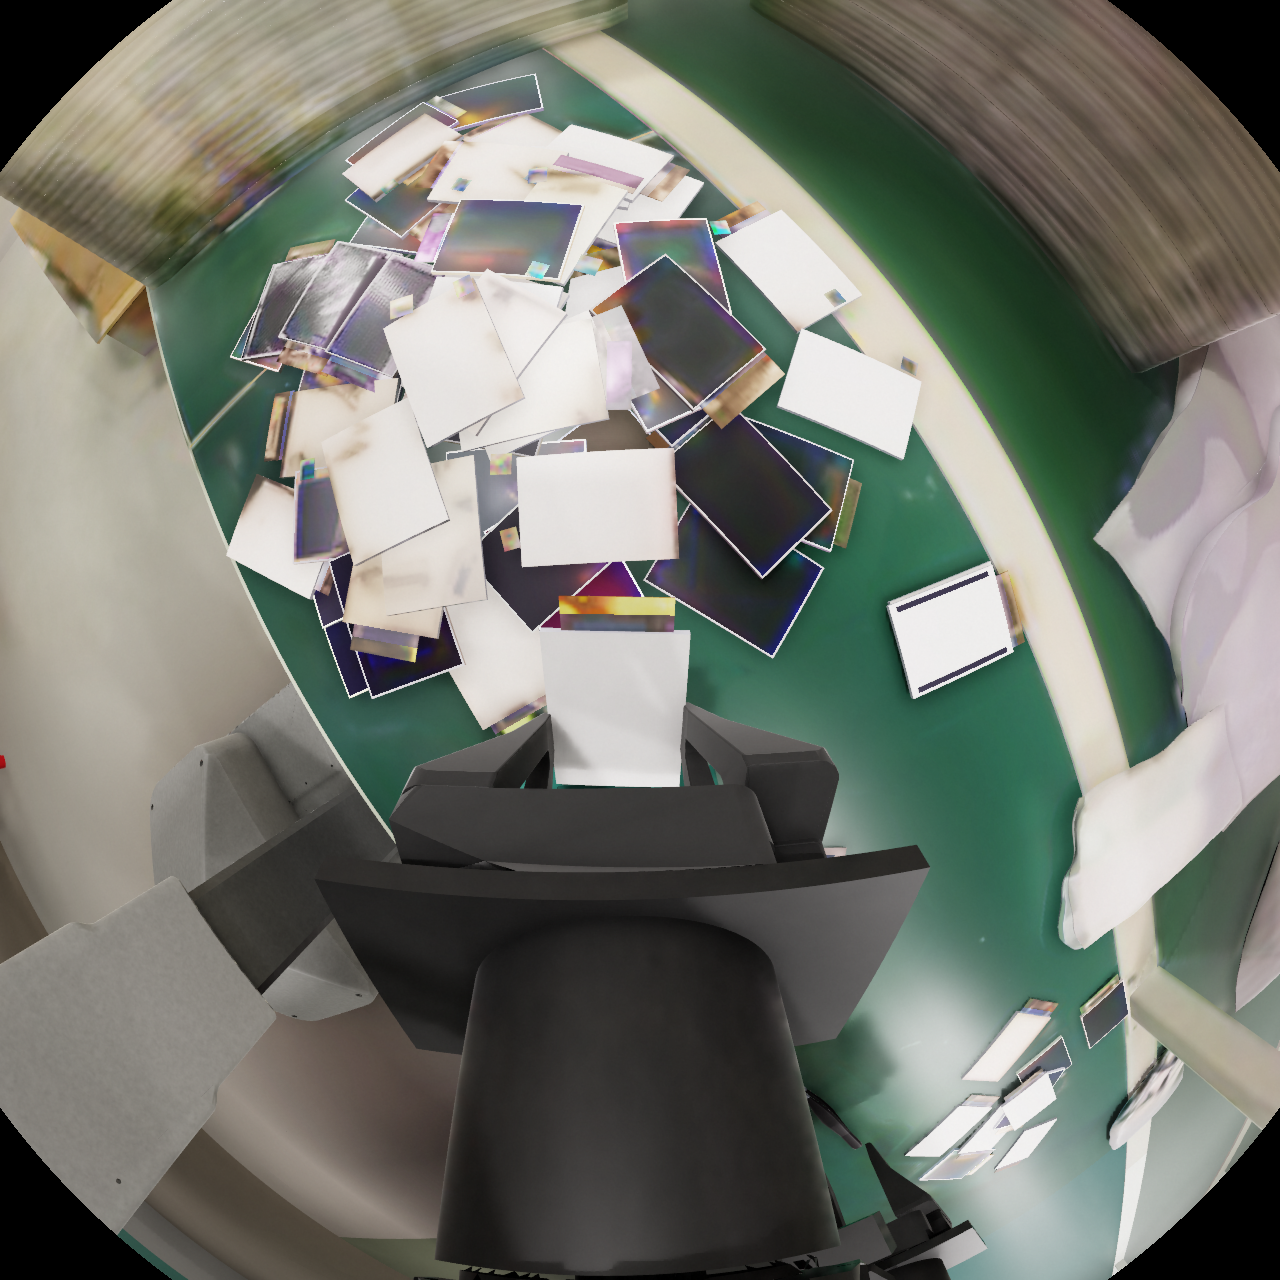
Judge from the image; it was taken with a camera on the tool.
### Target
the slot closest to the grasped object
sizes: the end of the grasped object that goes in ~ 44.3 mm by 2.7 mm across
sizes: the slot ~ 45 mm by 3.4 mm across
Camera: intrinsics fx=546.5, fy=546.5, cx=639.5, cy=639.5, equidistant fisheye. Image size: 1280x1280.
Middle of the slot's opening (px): [618, 788]
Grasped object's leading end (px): [617, 783]
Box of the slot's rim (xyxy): [556, 785, 679, 791]
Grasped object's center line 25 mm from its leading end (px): [616, 731]
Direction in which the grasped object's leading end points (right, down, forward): [-0.02, 0.86, 0.52]
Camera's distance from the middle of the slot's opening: 20.3 cm
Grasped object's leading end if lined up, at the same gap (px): [617, 779]
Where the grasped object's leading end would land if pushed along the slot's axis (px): [617, 793]

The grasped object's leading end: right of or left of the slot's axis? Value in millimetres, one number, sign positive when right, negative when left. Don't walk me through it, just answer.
0

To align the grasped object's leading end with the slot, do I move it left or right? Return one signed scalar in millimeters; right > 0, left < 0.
0

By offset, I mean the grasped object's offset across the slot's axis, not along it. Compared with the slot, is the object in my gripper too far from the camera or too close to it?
It's too close to the camera.

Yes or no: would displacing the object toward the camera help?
No

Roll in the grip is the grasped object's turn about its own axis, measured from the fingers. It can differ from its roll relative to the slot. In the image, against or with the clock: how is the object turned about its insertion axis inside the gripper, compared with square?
with the clock

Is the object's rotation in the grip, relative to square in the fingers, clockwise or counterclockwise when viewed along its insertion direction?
Clockwise

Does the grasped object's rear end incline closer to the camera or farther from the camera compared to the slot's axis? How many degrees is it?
11 degrees closer

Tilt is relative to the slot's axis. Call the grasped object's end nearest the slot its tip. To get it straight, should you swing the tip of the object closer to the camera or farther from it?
closer

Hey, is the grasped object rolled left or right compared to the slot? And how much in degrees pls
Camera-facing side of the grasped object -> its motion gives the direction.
2 degrees left
